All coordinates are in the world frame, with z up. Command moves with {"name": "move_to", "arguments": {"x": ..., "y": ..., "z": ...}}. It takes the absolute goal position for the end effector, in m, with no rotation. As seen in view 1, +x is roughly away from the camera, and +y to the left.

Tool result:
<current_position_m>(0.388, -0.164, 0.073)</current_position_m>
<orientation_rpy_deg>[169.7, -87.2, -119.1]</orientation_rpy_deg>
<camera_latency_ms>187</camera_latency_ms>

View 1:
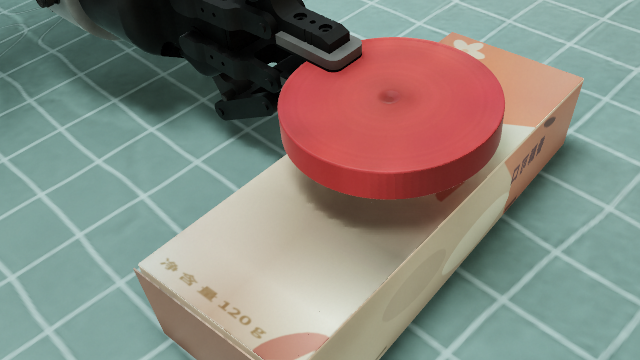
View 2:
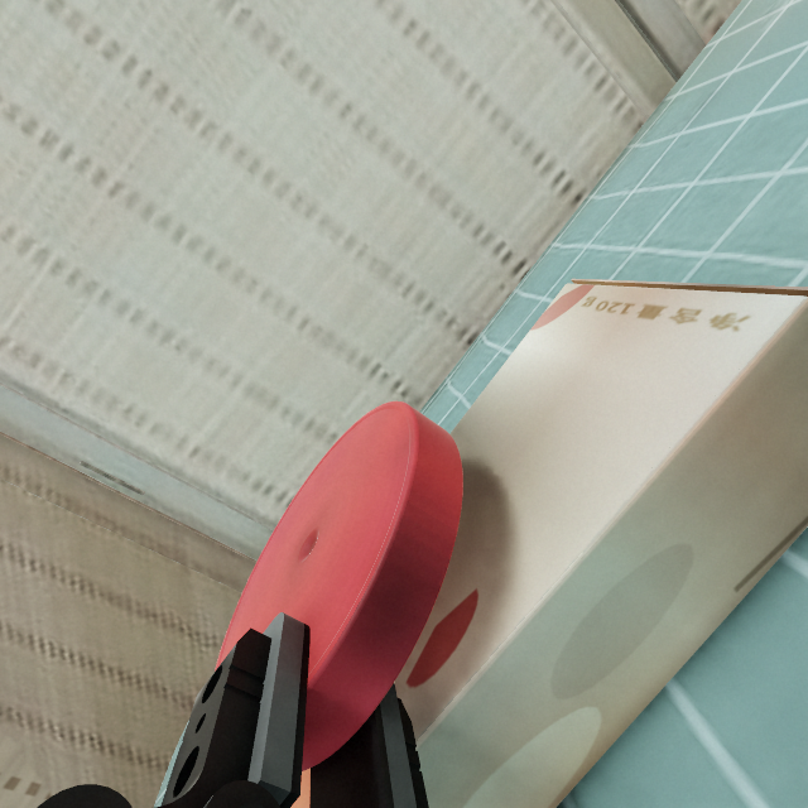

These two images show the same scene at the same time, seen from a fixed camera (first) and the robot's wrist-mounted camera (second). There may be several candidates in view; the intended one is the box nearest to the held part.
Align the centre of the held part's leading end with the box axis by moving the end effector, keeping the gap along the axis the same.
{"name": "move_to", "arguments": {"x": 0.383, "y": -0.163, "z": 0.073}}
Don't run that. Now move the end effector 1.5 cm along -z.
{"name": "move_to", "arguments": {"x": 0.388, "y": -0.164, "z": 0.058}}
